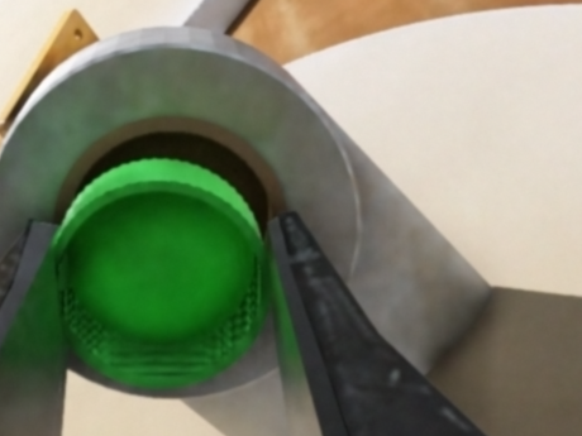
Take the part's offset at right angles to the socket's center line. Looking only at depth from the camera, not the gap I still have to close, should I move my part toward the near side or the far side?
Toward the near side.
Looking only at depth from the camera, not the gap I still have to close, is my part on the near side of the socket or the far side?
It's on the far side.
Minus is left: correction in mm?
2 mm
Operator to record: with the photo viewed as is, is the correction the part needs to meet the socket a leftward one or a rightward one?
Rightward
